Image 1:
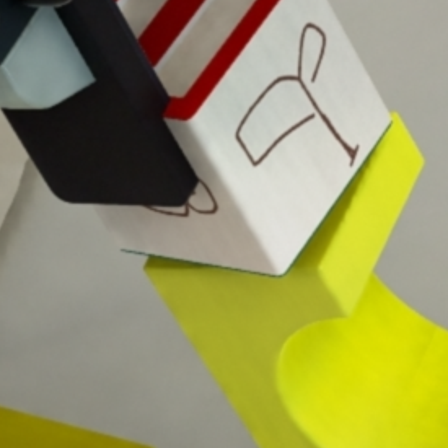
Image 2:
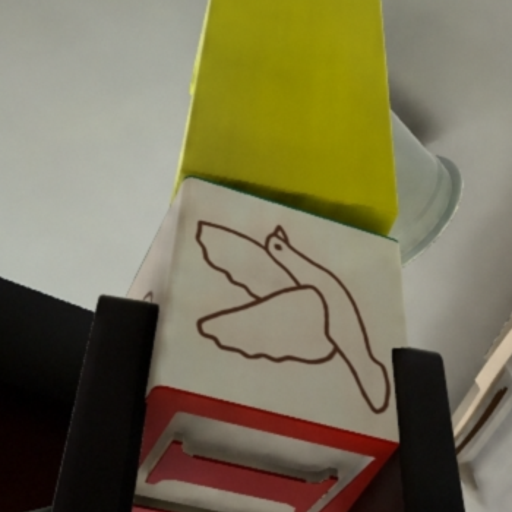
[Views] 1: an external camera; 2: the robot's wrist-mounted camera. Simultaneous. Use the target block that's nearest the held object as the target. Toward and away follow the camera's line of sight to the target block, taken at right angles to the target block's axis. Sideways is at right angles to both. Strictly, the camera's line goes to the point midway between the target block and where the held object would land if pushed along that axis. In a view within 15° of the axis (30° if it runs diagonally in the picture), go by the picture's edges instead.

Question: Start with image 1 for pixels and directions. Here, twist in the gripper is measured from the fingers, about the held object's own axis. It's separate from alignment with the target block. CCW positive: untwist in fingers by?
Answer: +7°
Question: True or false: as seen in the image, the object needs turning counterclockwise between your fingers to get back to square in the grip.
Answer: True
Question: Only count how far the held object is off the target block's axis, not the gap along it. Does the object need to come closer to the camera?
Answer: No.
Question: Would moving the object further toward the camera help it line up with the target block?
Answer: No
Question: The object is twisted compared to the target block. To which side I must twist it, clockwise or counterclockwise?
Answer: Counterclockwise
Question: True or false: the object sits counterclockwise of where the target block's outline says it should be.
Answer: False.
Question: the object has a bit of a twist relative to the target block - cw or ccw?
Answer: cw
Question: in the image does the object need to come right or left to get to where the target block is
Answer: right
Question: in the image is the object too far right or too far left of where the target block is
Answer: too far left
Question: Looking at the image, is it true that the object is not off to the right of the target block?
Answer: Yes
